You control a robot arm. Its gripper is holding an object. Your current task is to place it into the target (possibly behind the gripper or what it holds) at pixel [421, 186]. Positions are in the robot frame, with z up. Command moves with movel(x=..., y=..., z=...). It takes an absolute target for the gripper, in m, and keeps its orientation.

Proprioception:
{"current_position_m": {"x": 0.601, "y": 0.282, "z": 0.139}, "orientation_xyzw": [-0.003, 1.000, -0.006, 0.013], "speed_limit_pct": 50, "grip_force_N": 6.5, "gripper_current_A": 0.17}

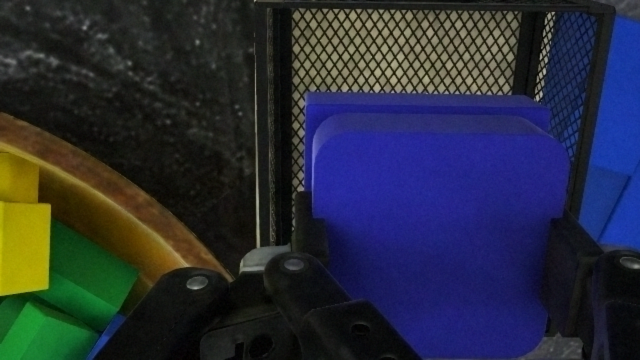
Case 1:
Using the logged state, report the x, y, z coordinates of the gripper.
{"x": 0.601, "y": 0.282, "z": 0.139}
